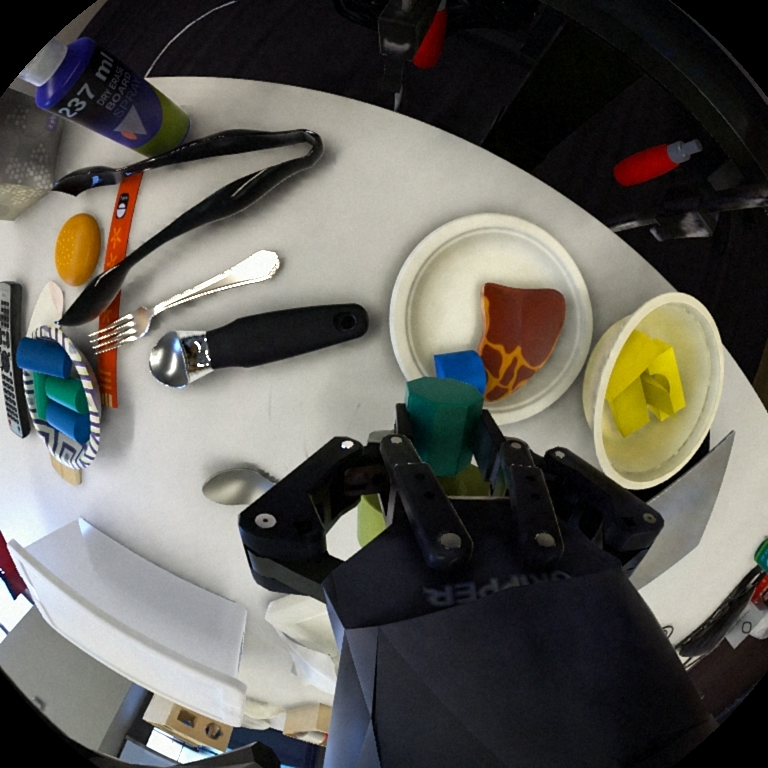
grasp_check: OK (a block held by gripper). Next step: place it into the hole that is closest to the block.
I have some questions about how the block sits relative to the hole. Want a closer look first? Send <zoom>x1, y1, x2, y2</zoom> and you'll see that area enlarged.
<zoom>300, 350, 500, 550</zoom>
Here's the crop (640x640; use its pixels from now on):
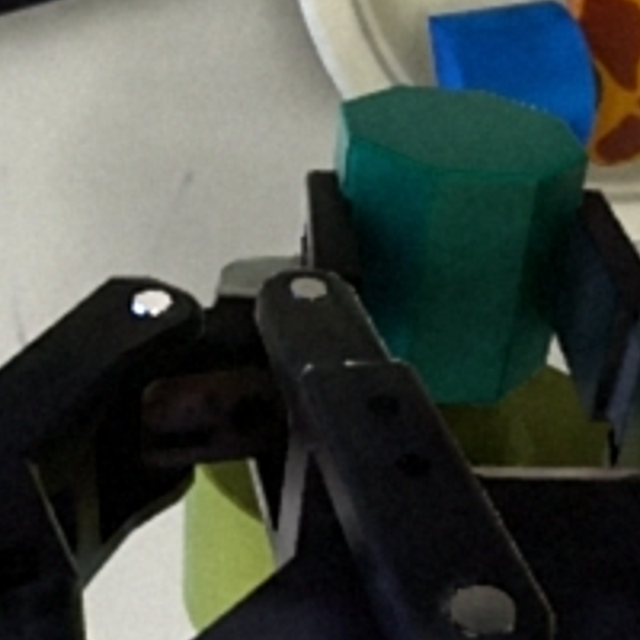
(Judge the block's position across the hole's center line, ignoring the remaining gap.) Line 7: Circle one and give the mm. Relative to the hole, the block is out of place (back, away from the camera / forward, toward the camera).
Forward, toward the camera, 2 mm
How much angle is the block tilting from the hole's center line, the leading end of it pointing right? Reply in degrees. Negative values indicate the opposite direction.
-1
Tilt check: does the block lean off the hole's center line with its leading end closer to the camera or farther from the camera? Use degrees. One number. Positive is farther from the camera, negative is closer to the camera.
+5
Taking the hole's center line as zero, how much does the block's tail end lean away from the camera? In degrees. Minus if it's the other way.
-5
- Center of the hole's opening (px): [415, 425]
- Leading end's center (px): [429, 341]
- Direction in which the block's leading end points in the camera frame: [-0.07, 0.93, 0.35]
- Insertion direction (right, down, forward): [-0.07, 0.96, 0.25]
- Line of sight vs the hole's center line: 59 deg
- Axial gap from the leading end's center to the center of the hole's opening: 18 mm
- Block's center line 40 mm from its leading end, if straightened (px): [458, 116]
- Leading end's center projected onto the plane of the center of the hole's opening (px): [416, 431]
